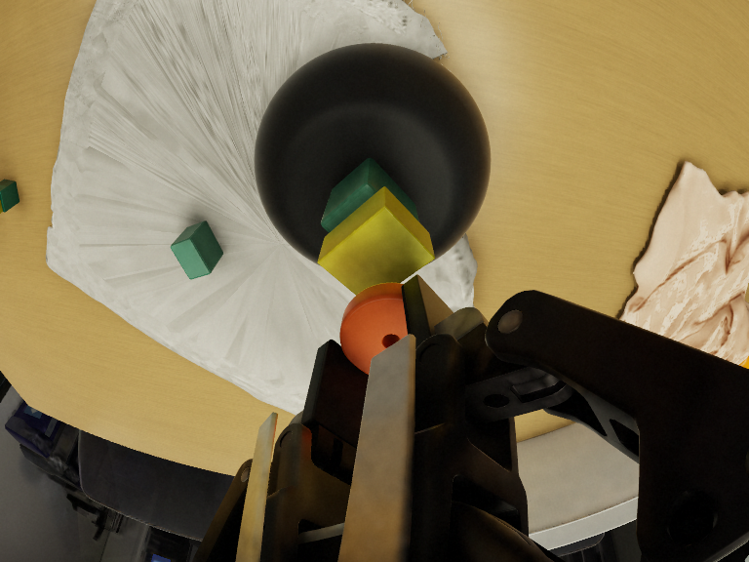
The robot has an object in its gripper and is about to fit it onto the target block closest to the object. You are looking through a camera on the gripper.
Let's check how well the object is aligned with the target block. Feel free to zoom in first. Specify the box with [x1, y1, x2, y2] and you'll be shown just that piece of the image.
[250, 160, 490, 400]
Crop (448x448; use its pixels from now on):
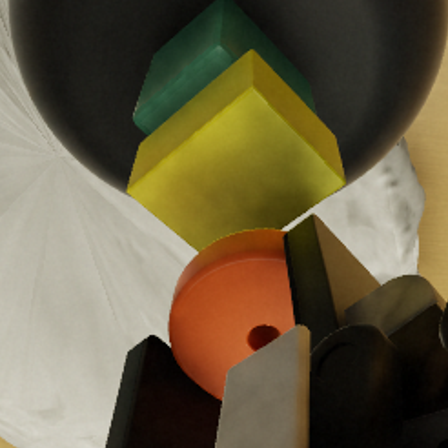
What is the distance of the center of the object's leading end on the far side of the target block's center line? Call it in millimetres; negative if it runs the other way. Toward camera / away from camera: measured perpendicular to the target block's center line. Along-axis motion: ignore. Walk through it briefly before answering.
Leading end at x=263, y=307, target block at x=235, y=188
Gap along the axis ≈ 17.4 mm
Pushed straight on, it lands at x=262, y=252
Its miss has a component of 64.2 px away from the camera
Scale that way ≈ 3.83 px/mm
Offset = 64.2 / 3.83 = 16.8 mm
Answer: 16.8
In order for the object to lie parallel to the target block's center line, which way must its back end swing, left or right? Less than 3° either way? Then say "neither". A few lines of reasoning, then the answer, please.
Leading end at x=263, y=307
10 mm back along its center line: x=264, y=336
If it were straight, that would be at x=264, y=343
The difference has a component of 0.2 px left
At about 5.37 px/mm, that's 0.2 / 5.37 = 0.0 mm
Its back end leans asin(0.0 / 10) = 0° that way
Answer: neither
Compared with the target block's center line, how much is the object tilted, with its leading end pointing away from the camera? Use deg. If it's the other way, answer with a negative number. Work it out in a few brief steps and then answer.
If it were straight, the object would be seen about 44° from end-on
It's seen about 33° from end-on
Its back end leans 44 - 33 = 11° toward the camera, so its leading end points away from the camera
Answer: 11
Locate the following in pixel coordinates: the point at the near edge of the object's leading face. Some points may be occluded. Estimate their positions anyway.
x=265, y=225
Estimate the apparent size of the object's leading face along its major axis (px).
180
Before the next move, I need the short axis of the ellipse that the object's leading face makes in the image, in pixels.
150
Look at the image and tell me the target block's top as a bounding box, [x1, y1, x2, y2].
[123, 84, 349, 273]
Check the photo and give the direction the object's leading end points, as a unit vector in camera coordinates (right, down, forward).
[0.03, -0.44, 0.90]
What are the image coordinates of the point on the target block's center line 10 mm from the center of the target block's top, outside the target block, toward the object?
x=234, y=216
